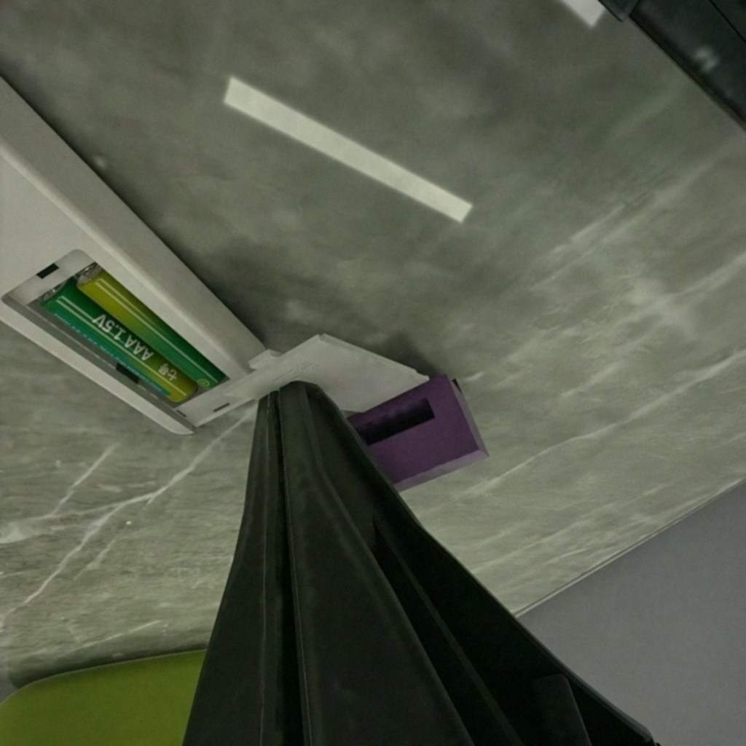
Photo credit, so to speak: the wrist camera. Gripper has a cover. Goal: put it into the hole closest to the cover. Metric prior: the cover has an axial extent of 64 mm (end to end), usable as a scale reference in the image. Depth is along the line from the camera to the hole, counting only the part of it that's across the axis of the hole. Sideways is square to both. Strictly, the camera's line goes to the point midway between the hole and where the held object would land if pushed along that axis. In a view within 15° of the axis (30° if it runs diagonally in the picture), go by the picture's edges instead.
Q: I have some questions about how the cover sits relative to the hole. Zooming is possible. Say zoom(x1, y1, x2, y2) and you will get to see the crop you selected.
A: zoom(250, 200, 550, 500)
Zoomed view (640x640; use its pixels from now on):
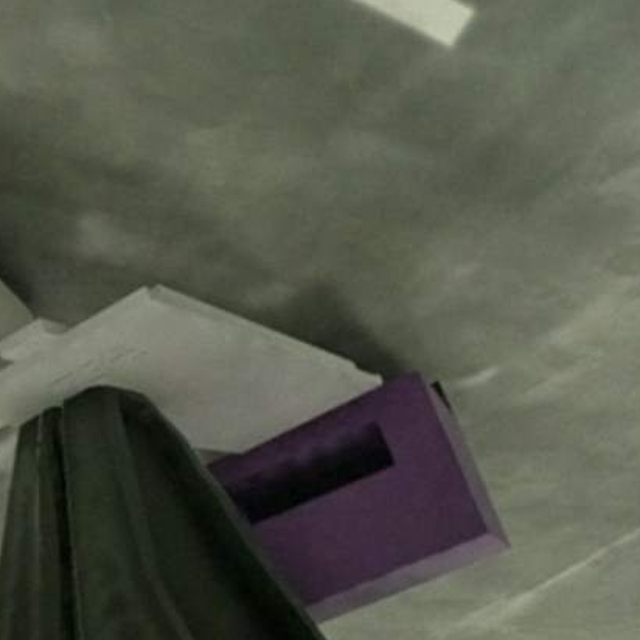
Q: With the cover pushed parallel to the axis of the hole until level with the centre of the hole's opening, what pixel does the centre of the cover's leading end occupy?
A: x=314, y=417
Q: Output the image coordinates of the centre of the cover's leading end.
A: x=310, y=415
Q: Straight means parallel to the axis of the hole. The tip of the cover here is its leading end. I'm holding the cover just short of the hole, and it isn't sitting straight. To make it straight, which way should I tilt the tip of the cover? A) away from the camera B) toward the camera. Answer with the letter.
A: A
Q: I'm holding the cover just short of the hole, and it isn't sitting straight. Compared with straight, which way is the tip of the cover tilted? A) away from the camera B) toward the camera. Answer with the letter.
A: B
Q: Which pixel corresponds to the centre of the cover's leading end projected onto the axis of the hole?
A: x=293, y=479
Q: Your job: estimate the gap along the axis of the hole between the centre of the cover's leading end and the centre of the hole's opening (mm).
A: 1.7 mm
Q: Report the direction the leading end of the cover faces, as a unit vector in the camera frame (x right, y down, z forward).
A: [0.43, 0.13, 0.89]
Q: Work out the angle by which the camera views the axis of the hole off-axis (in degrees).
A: 18 degrees
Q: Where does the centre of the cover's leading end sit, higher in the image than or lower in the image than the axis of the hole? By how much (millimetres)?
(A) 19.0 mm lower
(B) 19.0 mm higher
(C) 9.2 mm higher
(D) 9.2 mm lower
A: C
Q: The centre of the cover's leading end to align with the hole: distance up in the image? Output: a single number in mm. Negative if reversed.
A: -9.2
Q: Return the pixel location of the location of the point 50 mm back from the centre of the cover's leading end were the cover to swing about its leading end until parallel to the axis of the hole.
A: x=168, y=321
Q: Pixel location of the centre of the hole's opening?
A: x=297, y=480
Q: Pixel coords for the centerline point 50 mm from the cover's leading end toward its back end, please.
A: x=113, y=368
